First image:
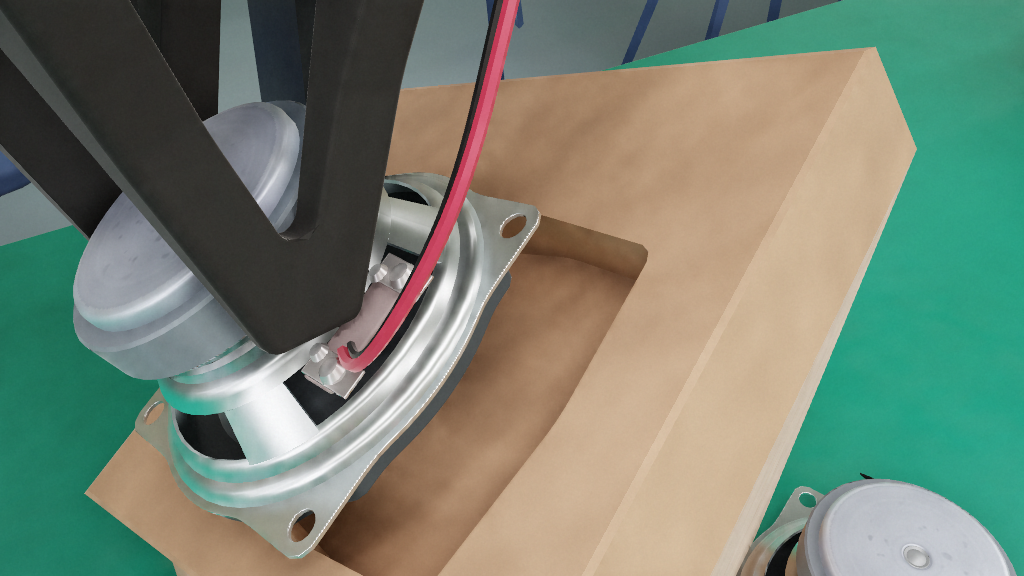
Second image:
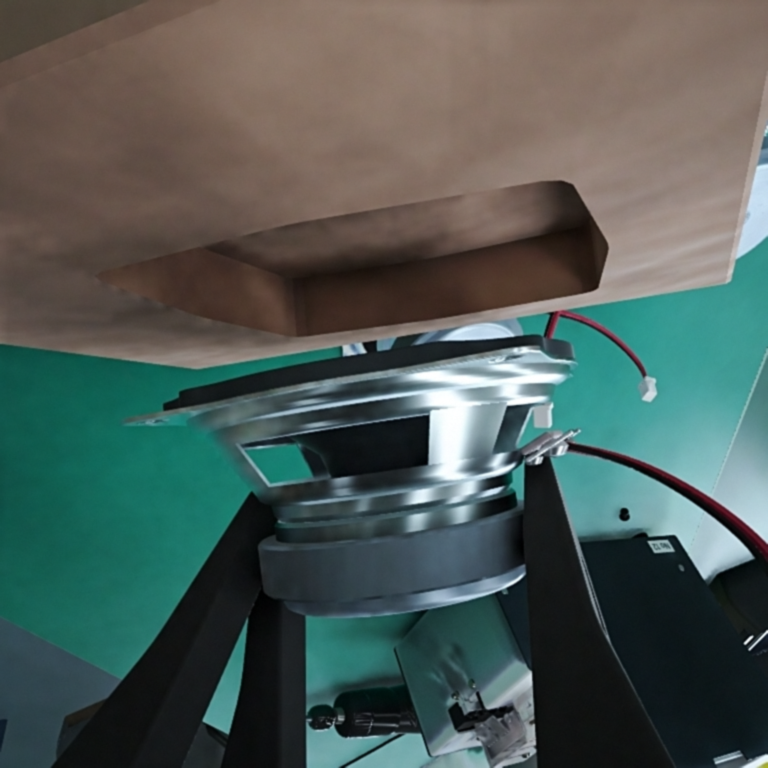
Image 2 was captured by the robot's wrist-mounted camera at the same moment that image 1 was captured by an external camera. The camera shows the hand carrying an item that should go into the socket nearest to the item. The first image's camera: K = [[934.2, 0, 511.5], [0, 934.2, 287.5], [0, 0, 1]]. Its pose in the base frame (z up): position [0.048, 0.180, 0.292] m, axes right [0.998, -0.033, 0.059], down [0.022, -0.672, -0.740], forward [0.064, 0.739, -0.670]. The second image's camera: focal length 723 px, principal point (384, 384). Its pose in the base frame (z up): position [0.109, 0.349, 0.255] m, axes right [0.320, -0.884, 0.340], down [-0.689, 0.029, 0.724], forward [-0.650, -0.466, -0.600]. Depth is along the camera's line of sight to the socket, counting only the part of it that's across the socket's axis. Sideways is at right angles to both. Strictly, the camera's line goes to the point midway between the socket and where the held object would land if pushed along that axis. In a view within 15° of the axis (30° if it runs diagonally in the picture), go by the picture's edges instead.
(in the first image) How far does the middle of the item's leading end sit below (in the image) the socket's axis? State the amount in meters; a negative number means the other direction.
+0.0068
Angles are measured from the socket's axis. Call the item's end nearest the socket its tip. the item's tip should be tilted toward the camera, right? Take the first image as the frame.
yes
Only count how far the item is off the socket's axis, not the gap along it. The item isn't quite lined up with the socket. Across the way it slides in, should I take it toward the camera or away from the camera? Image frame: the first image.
toward
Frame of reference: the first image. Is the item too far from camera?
Yes
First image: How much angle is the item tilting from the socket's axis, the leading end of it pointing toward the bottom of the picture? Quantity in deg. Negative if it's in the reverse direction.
-1
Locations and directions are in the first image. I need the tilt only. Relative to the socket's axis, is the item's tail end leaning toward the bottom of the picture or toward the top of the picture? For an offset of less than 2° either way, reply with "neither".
neither
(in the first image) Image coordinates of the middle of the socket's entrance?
(421, 365)
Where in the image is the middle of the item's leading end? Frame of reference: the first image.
(332, 337)
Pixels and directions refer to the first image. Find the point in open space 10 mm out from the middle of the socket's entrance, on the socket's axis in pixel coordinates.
(386, 331)
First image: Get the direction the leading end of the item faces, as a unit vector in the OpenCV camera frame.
[0.52, 0.58, 0.62]
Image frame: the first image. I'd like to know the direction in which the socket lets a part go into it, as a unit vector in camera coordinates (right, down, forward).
[0.54, 0.61, 0.58]
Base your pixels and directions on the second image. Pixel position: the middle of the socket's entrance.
(385, 284)
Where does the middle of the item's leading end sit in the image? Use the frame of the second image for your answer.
(376, 378)
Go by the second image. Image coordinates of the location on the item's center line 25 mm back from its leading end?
(397, 524)
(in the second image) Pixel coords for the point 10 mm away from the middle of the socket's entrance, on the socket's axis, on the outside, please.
(390, 344)
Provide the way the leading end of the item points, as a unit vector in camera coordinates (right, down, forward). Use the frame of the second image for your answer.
[-0.14, -0.99, 0.10]
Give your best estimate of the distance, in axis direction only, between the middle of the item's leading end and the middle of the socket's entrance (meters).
0.0145
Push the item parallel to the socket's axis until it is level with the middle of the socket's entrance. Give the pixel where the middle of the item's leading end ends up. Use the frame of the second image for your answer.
(369, 296)
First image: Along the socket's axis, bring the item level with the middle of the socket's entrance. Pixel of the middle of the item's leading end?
(385, 385)
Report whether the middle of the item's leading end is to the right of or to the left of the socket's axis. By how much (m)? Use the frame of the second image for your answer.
0.0029 m left
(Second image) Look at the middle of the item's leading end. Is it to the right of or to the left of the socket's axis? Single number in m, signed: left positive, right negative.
+0.0029
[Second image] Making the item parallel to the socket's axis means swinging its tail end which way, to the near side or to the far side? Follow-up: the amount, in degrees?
1° to the near side
